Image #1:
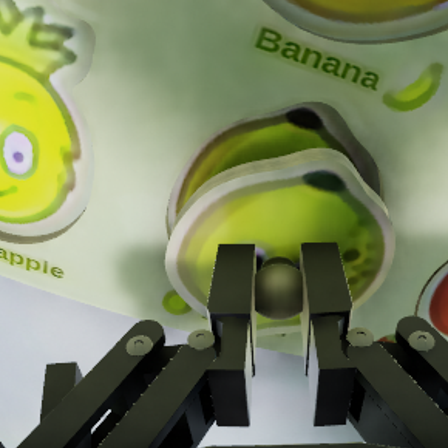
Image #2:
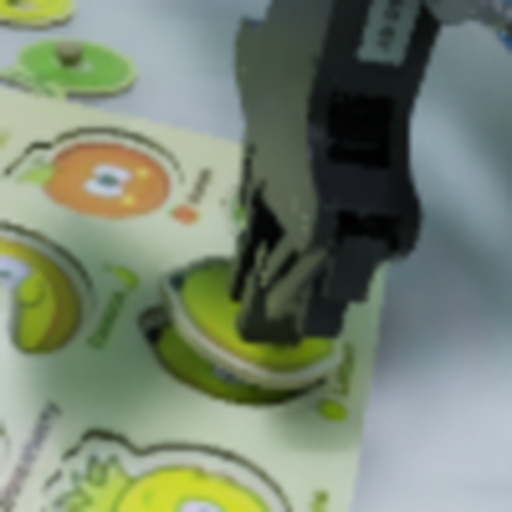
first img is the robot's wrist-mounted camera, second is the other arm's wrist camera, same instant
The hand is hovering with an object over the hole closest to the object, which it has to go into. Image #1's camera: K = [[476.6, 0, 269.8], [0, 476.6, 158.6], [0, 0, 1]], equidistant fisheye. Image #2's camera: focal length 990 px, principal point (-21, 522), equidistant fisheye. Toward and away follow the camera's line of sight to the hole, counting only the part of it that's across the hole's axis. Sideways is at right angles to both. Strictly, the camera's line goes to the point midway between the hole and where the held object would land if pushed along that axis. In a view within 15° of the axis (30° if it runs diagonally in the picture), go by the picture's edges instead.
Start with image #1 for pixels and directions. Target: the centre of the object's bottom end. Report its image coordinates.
(279, 253)

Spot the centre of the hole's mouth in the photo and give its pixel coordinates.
(277, 221)

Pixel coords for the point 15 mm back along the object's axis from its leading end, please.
(280, 309)

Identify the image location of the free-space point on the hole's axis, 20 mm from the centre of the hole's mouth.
(284, 277)

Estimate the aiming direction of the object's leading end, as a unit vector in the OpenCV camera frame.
[-0.01, -0.58, 0.81]

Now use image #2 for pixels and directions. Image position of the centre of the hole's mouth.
(234, 343)

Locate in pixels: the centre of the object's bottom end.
(250, 324)

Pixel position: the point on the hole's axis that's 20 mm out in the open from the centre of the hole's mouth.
(248, 292)

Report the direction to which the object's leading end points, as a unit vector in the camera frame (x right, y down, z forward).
[-0.17, 0.55, 0.82]

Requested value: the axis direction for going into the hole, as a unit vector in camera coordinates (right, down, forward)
[-0.01, 0.60, 0.80]

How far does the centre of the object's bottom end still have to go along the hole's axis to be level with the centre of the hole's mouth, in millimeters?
8 mm

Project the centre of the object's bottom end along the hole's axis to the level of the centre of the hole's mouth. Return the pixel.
(245, 344)

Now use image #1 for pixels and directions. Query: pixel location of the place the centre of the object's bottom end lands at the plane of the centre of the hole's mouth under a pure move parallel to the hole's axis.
(276, 232)

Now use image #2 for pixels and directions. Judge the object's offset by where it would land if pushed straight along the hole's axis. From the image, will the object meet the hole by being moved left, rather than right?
Yes

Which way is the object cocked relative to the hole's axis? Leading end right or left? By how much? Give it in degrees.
Left, 10 degrees

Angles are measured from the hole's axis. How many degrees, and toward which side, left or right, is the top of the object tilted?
10 degrees, right

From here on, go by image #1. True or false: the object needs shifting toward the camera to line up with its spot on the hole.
True

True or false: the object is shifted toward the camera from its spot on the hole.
False

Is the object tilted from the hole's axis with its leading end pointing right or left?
Right

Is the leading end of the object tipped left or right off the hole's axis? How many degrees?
Right, 4 degrees

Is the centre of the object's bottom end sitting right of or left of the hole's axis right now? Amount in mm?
0 mm
